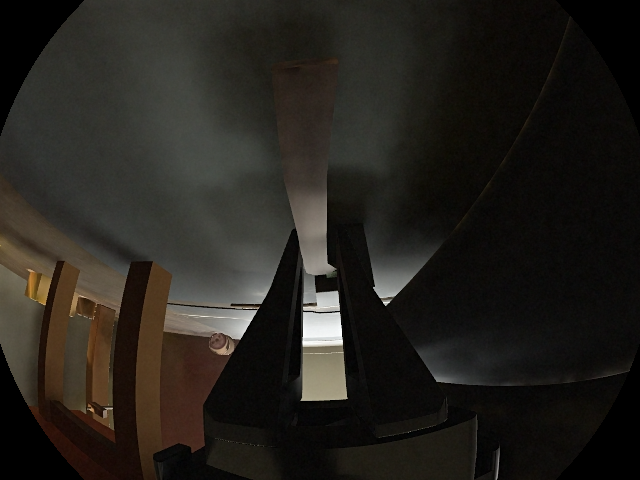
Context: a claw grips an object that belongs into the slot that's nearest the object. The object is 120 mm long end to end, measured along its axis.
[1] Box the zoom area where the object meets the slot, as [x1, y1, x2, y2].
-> [280, 170, 400, 290]
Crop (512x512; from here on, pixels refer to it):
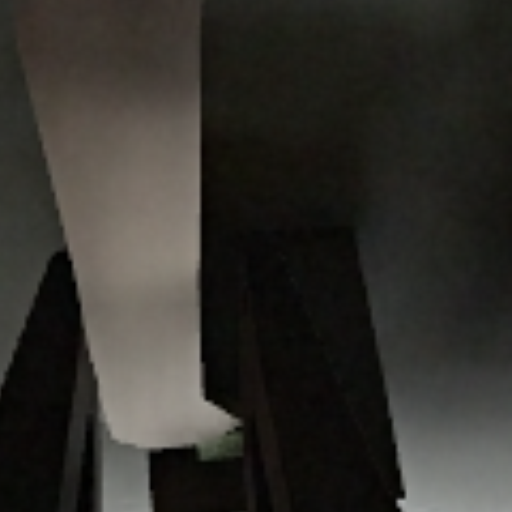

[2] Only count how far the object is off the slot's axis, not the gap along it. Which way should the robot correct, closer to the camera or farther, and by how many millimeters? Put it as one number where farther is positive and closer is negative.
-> +3 mm

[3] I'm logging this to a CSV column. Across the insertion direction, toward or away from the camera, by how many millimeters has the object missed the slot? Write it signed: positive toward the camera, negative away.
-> 3

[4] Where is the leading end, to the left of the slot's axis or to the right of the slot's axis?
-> left

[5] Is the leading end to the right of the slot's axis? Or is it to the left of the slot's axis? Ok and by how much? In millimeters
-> 12 mm left

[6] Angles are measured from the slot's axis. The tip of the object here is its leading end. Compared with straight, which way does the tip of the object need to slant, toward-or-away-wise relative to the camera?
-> Toward the camera

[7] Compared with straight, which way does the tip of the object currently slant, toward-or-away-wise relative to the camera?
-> Away from the camera

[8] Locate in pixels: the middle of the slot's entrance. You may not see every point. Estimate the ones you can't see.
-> (259, 442)

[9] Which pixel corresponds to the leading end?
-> (174, 438)

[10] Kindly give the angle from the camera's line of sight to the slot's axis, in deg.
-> 21

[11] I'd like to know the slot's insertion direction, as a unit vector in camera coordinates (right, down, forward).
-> [0.02, 0.49, 0.87]

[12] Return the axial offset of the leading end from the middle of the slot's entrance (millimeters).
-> 7

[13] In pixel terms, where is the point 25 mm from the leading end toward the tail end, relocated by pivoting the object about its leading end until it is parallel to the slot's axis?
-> (171, 361)

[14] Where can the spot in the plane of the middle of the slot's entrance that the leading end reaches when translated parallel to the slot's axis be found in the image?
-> (175, 455)

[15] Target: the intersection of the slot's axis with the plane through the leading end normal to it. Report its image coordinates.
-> (262, 425)
